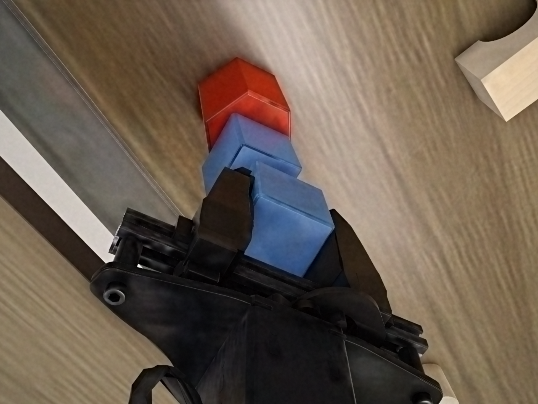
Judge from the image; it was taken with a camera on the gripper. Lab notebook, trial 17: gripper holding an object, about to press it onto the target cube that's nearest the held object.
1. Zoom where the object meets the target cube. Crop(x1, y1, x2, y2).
crop(150, 110, 350, 310)
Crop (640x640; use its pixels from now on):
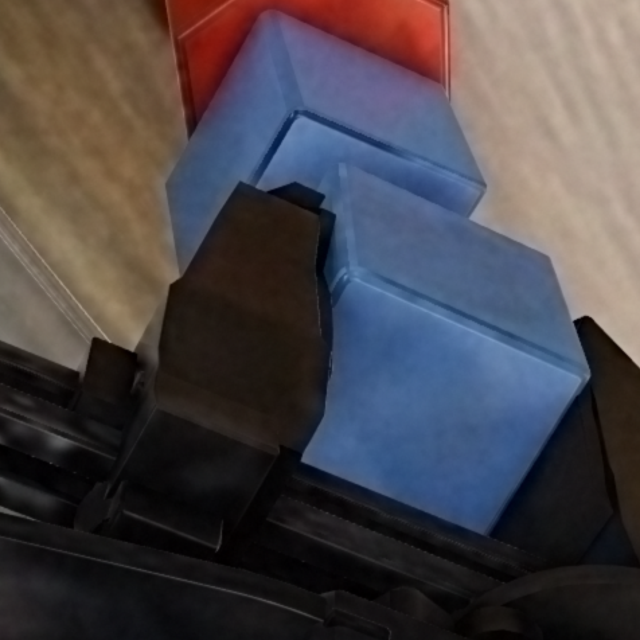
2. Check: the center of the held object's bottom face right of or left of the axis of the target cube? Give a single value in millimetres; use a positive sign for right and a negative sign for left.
3.8
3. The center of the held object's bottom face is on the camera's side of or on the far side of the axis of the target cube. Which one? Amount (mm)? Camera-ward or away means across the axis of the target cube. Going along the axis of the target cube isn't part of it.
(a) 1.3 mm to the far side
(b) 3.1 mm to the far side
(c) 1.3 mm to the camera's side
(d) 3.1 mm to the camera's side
b
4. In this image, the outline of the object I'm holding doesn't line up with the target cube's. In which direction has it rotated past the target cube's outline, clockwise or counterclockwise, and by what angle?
Counterclockwise, 1.5°.
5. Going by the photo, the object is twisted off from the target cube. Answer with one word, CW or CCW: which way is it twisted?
CCW
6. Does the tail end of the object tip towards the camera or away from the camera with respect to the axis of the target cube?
towards
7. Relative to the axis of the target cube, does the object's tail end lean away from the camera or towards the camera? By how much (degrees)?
towards, 9.1°
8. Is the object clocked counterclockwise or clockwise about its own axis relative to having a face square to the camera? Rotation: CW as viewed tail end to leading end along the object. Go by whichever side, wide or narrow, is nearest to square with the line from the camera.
clockwise
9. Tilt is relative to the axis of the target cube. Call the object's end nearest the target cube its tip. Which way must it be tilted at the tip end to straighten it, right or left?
left
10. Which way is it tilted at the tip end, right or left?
right
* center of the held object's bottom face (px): (387, 310)
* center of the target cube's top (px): (336, 243)
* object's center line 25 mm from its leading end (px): (403, 412)
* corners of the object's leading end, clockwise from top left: (334, 156), (554, 257), (436, 452), (223, 362)
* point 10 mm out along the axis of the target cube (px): (348, 287)
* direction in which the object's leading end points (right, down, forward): [-0.06, -0.43, 0.90]
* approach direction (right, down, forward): [-0.16, -0.55, 0.82]
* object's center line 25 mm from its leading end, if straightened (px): (426, 437)
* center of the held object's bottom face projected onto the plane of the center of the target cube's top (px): (370, 254)
